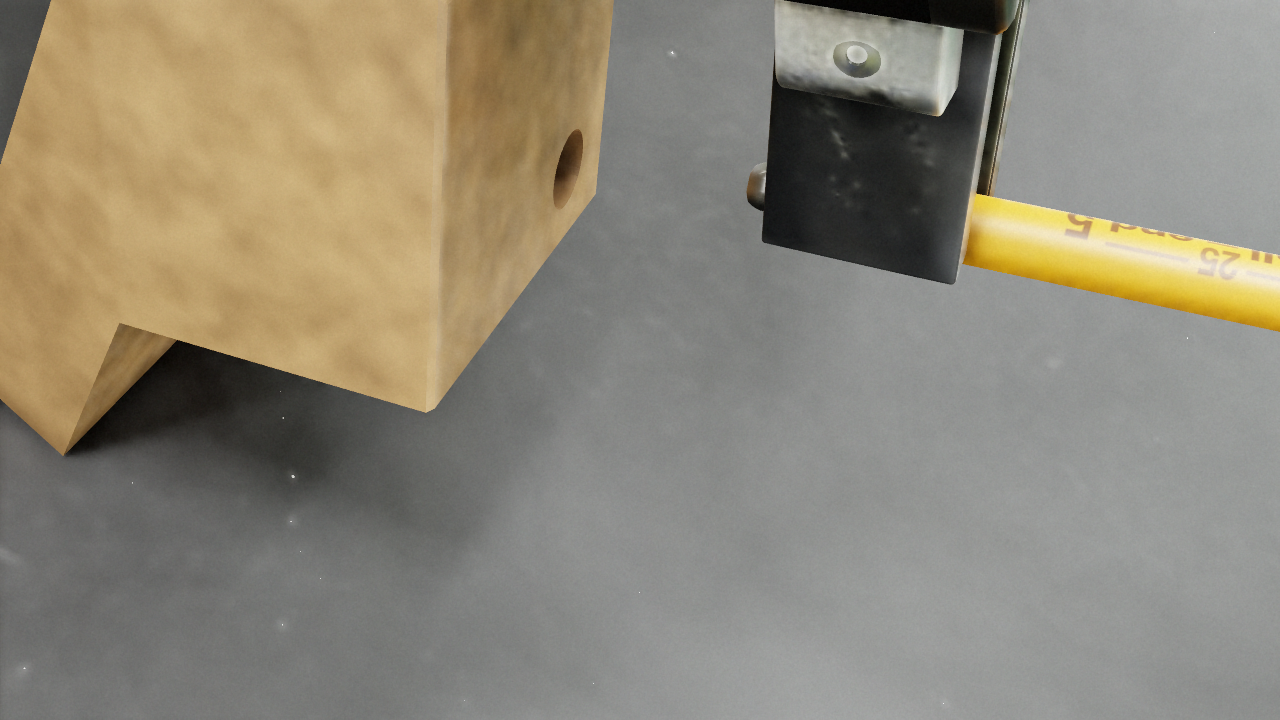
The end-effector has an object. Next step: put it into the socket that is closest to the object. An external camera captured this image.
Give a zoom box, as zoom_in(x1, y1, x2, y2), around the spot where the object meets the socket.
zoom_in(460, 0, 810, 350)
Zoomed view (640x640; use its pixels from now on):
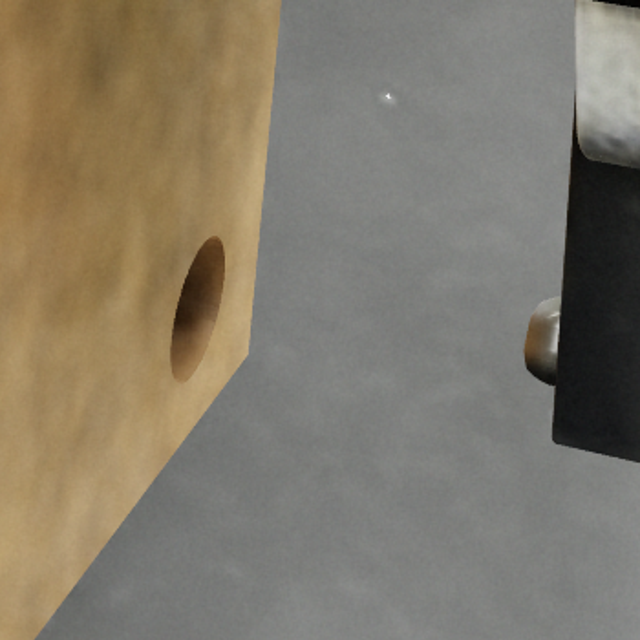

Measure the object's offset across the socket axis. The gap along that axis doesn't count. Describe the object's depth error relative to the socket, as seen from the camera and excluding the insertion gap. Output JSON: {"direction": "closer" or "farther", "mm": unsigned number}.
{"direction": "closer", "mm": 1.7}

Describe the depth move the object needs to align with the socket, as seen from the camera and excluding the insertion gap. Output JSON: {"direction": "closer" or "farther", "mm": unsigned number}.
{"direction": "farther", "mm": 1.7}

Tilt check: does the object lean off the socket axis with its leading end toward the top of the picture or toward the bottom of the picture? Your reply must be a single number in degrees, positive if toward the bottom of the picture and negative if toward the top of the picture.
2

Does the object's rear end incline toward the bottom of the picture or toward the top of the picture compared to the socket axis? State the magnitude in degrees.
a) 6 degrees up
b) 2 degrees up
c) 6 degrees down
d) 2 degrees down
b

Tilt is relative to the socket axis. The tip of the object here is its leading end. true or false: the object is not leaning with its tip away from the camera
false
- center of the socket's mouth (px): (198, 310)
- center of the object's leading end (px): (532, 335)
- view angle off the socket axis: 74 degrees
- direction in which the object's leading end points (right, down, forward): [-0.94, -0.22, 0.25]
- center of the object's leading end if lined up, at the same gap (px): (522, 393)
